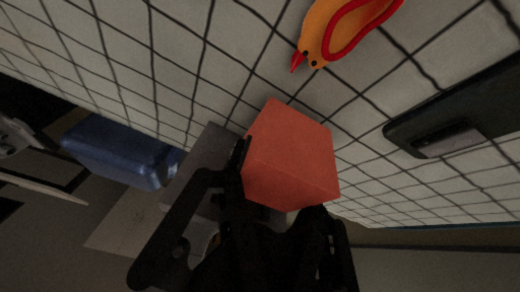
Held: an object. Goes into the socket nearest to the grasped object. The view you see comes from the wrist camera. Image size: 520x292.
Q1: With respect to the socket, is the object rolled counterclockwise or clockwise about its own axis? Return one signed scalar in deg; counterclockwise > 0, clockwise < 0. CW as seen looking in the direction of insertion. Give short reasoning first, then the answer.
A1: Across its leading end, its midline runs from (234, 160) to (287, 182)
Matched to the socket, that would run from (235, 160) to (287, 183)
So it's rolled about 1° counterclockwise
So: 1

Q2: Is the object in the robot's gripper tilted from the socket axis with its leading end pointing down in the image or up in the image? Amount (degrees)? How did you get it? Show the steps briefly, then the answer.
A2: Leading end at (262, 172)
50 mm back along its center line: (288, 151)
If it were straight, that would be at (287, 152)
The difference has a component of 1.0 px up in the image
At about 0.98 px/mm, that's 1.0 / 0.98 = 1.0 mm
Its tail end leans asin(1.0 / 50) = 1° that way, so its leading end points down in the image
So: 1° down

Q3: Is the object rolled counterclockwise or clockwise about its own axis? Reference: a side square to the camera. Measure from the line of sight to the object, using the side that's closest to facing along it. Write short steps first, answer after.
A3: Across its leading end, its midline runs from (234, 160) to (287, 182)
Square to the camera, that would run from (244, 149) to (282, 196)
So it's rolled about 34° counterclockwise
So: counterclockwise

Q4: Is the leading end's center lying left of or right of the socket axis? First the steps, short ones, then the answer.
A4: Leading end at (262, 172), socket at (249, 182)
Gap along the axis ≈ 27.6 mm
Pushed straight in, it lands at (253, 179)
Its miss has a component of 3.9 px right
Scale that way ≈ 0.74 px/mm
Offset = 3.9 / 0.74 = 5.3 mm
So: right

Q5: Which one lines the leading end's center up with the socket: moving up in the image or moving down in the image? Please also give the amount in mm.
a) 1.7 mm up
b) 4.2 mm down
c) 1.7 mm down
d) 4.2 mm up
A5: b

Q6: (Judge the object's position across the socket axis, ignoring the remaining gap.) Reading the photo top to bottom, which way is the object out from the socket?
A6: Toward the top

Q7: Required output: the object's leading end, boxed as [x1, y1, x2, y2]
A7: [223, 137, 289, 213]

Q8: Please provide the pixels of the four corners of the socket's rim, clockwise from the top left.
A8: (232, 147), (277, 168), (268, 222), (209, 201)

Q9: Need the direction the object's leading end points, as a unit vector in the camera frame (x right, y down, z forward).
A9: [-0.44, 0.50, 0.75]

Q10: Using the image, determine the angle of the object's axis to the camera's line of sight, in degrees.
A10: 35
